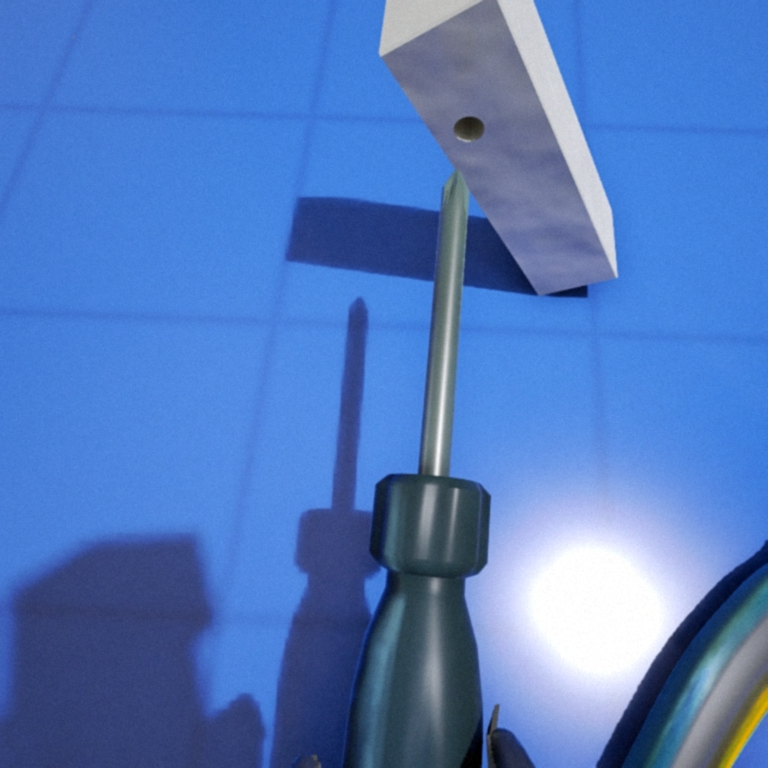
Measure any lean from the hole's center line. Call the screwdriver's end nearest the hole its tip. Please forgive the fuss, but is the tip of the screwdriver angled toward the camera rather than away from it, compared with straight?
Yes
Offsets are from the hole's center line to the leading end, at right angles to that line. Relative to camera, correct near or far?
Near
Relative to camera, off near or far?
Far
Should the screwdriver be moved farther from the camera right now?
No
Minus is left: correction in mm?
2.2 mm
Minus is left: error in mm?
-2.2 mm
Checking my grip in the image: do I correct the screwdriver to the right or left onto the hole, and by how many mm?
Right, 2.2 mm
